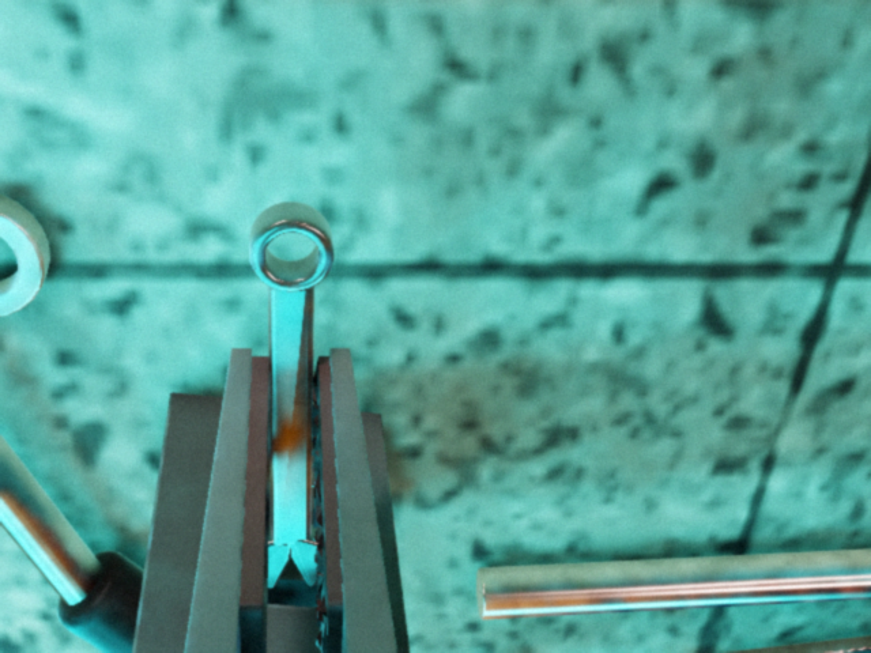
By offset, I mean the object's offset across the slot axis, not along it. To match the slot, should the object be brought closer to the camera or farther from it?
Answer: Closer
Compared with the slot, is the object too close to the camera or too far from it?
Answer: Too far
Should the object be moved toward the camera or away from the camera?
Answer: toward the camera
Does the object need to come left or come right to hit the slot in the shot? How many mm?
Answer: Right, 3 mm
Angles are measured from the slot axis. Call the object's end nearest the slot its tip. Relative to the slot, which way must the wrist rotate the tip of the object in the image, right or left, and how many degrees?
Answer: Left, 9 degrees
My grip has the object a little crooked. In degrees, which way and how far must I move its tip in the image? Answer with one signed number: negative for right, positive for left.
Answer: 9°
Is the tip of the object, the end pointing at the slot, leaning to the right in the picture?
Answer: Yes
